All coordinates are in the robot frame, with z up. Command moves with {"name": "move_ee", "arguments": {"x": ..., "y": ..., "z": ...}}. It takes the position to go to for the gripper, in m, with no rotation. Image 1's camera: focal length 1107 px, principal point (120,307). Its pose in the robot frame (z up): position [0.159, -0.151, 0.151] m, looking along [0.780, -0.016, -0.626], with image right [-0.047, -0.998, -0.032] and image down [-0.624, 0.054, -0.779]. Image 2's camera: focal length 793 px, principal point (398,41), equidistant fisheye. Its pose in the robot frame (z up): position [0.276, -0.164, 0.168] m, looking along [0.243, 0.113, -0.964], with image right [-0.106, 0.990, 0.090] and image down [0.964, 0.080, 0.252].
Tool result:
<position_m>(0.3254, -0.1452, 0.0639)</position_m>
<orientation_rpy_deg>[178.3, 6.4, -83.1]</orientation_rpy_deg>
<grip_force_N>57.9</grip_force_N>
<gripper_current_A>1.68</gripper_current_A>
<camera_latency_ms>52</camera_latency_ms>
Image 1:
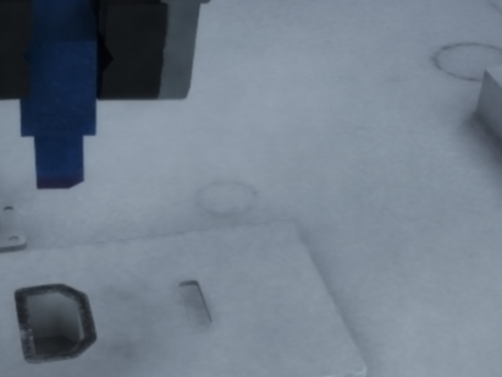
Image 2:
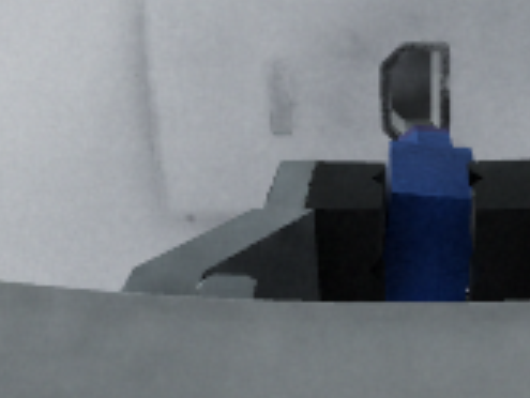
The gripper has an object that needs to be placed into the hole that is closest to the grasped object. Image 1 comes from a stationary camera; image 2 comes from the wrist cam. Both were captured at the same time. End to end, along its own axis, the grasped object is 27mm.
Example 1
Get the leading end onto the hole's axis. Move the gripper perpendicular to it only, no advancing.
{"name": "move_ee", "arguments": {"x": 0.3228, "y": -0.1419, "z": 0.0639}}
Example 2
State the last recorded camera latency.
52 ms
